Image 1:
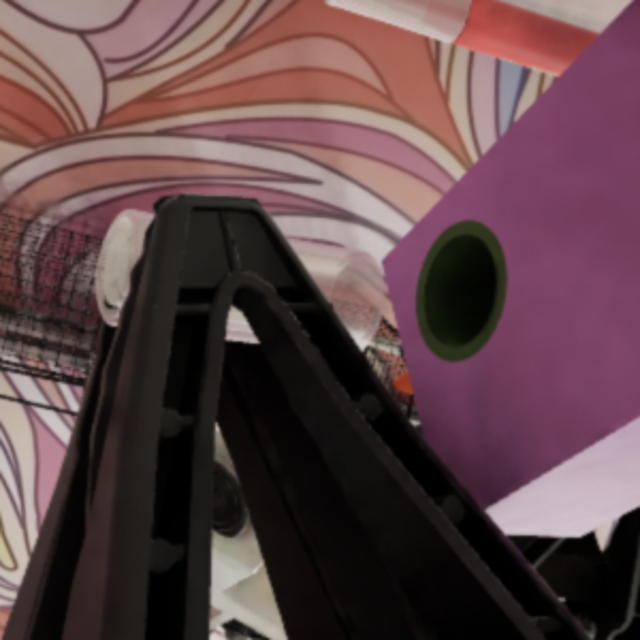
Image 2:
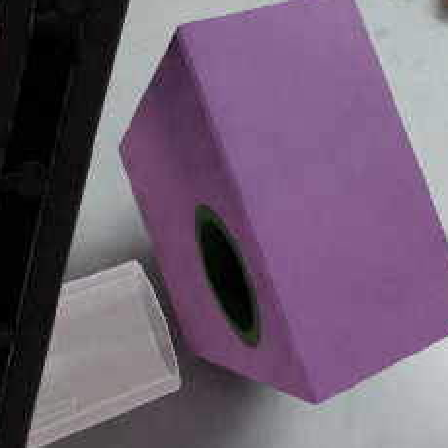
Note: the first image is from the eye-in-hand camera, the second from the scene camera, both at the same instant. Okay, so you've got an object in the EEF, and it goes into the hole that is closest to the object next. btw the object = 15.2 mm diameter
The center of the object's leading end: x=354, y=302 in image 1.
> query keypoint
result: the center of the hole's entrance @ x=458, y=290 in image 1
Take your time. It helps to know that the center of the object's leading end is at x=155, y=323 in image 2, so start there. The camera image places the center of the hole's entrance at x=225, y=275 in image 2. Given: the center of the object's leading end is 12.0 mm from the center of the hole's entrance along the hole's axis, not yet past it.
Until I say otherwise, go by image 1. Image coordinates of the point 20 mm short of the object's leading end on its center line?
x=231, y=284
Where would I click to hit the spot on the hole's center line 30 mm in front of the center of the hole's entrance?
x=273, y=257
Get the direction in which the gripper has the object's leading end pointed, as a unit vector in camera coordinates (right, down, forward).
[0.88, 0.15, 0.45]
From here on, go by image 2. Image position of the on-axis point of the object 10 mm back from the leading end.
x=67, y=357
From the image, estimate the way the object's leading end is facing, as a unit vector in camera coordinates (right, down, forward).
[0.89, -0.28, 0.35]
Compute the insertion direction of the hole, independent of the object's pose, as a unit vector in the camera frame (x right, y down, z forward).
[0.88, -0.30, 0.37]
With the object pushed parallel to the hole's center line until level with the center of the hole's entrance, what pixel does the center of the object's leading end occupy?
x=249, y=284
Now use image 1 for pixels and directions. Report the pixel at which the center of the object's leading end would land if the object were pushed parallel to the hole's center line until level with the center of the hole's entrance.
x=421, y=313
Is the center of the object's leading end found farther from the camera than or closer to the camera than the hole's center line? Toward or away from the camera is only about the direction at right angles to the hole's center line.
Farther
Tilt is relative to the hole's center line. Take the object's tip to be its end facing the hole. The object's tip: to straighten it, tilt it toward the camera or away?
Toward, by 2°.
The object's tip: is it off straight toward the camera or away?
Away, by 2°.
